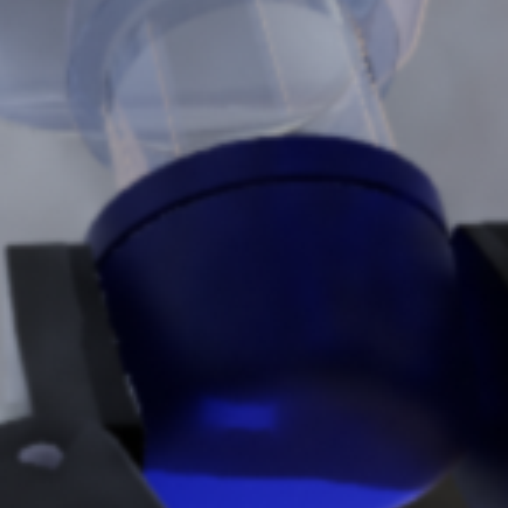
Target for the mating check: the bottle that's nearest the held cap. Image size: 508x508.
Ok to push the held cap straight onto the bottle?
Not yet. Swing the held cap's tail end 4° right and 9° closer to the camera, pivoting on its leading end. Move the held cap 1.5 mm right and 3.0 mm farther from the camera. Then slide it straight on.
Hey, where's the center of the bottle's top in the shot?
(272, 222)
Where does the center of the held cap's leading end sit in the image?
(260, 246)
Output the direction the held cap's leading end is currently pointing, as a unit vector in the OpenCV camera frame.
[-0.06, -0.86, 0.50]
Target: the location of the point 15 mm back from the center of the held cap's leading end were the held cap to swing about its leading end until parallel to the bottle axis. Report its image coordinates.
(293, 375)
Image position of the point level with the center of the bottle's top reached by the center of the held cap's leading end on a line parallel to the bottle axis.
(249, 204)
